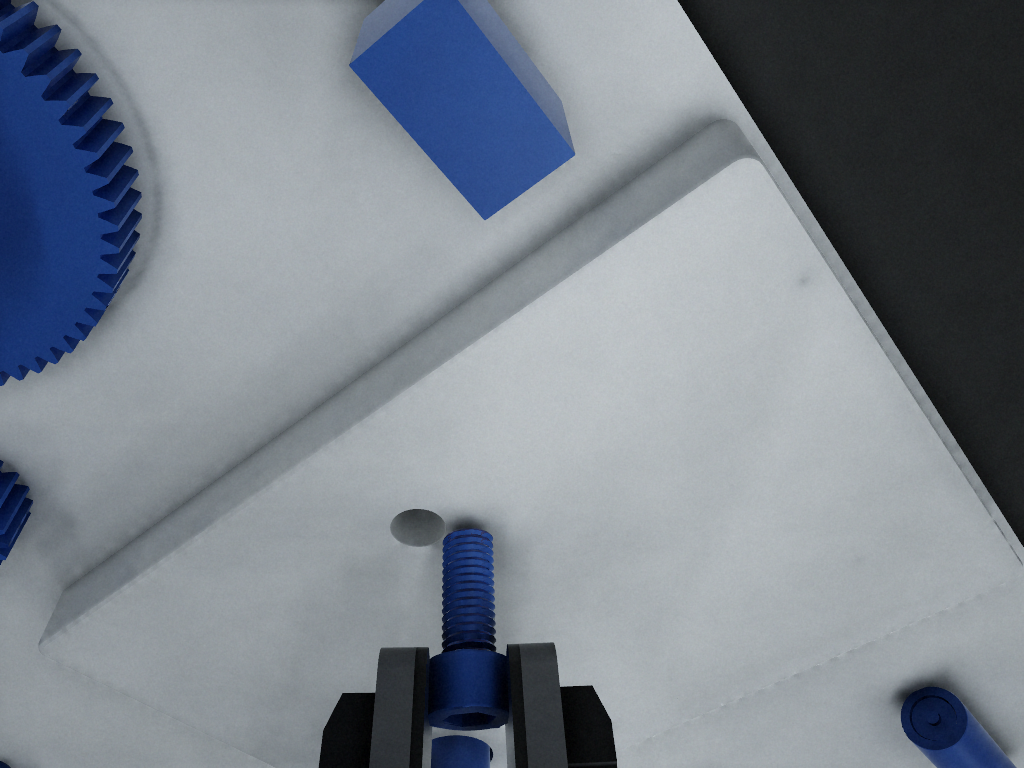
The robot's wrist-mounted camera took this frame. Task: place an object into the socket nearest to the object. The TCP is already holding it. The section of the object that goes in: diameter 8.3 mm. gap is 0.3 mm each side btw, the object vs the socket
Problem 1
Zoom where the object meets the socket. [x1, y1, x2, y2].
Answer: [400, 460, 660, 720]
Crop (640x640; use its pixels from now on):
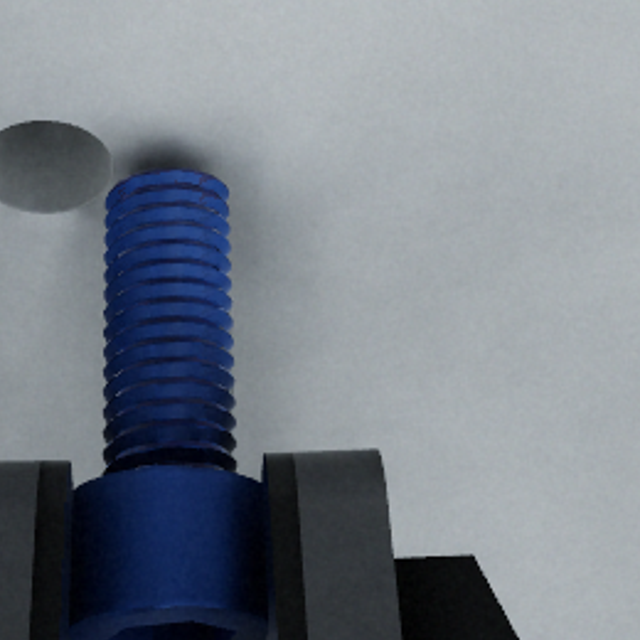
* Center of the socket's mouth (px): (44, 169)
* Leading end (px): (167, 191)
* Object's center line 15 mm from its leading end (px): (166, 411)
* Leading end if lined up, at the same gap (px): (42, 195)
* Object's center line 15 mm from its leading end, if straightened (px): (168, 378)
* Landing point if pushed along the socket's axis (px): (167, 165)

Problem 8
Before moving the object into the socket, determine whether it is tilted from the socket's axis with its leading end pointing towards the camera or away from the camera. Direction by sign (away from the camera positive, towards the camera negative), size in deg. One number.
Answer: -15.7

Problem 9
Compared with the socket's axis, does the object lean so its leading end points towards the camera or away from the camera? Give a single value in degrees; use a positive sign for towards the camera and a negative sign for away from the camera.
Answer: 15.7

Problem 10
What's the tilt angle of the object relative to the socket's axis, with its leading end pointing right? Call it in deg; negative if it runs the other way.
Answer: -0.1
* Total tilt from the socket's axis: 15.7 deg
